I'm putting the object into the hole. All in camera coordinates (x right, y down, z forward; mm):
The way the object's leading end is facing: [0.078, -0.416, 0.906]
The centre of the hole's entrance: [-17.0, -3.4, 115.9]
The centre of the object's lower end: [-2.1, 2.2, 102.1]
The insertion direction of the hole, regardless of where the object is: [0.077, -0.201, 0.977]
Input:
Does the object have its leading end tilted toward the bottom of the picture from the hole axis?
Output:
no

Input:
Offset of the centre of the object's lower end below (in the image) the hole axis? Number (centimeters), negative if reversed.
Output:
0.27

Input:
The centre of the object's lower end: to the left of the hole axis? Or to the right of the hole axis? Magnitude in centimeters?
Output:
1.60 cm right
